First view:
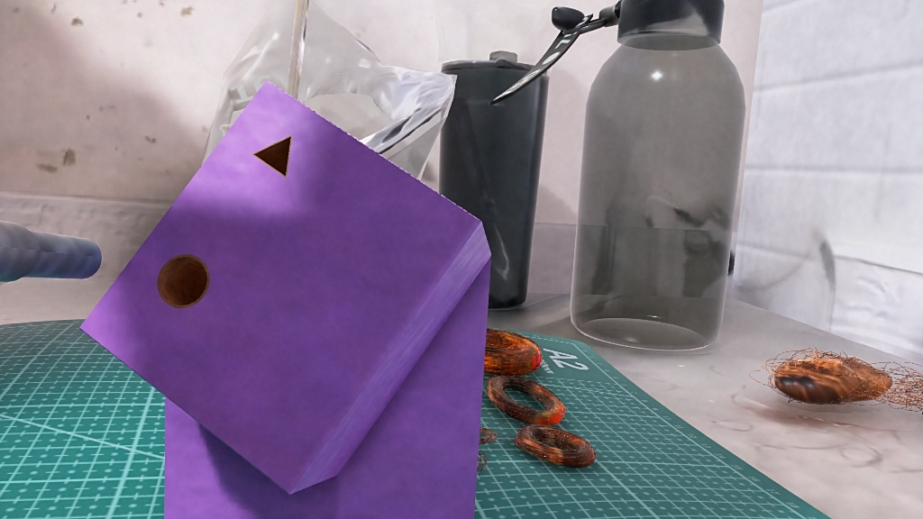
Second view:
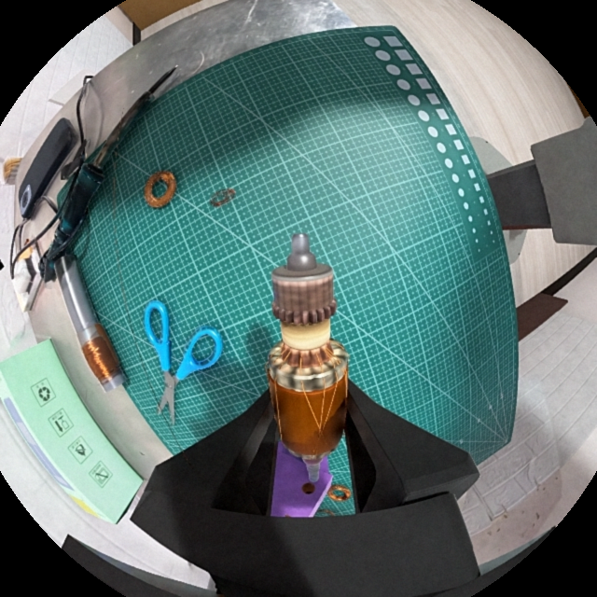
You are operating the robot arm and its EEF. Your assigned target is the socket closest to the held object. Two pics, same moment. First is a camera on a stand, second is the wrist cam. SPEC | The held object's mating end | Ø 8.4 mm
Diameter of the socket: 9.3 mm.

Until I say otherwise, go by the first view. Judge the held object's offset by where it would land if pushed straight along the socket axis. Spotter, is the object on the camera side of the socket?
No
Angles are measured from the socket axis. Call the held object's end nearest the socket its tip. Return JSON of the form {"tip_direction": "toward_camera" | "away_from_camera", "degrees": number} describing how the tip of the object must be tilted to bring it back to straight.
{"tip_direction": "toward_camera", "degrees": 2}
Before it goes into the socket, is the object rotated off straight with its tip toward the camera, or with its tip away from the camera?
It's rotated with its tip away from the camera.
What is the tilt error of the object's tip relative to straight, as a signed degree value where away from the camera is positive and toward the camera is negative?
+2°
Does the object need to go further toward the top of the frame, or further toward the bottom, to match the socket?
Further toward the top
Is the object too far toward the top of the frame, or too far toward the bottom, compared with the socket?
Too far toward the bottom
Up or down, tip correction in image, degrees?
Down 7°
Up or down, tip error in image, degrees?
Up 7°
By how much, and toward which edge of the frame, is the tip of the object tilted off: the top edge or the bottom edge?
7° toward the top edge
